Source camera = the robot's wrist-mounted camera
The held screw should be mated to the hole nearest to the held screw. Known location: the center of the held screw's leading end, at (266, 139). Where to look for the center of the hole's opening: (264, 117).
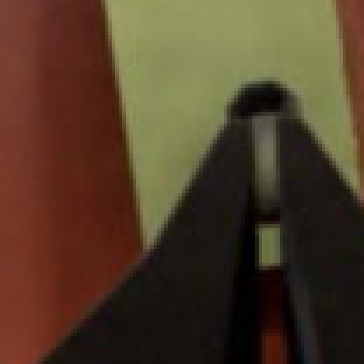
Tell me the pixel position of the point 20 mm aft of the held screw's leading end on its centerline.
(266, 167)
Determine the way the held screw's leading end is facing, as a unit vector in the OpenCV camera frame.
[-0.02, 0.02, 1.00]
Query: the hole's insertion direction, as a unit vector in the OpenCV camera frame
[-0.10, -0.08, 0.99]
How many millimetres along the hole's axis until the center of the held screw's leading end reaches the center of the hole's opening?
0.7 mm
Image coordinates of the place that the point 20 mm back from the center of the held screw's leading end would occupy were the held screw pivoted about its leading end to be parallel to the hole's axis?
(281, 184)
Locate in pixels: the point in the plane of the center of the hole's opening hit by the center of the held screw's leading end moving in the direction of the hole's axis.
(266, 137)
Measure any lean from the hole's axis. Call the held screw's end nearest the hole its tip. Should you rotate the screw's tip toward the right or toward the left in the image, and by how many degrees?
Toward the left, 3°
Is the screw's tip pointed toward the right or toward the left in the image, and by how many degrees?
Toward the right, 3°
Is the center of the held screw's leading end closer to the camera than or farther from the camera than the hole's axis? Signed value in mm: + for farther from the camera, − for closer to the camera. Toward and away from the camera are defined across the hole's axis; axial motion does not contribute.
+2.9
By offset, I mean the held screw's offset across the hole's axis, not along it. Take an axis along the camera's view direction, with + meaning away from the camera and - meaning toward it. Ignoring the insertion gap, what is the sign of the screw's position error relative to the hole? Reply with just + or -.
+
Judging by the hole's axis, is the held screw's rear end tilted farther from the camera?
No
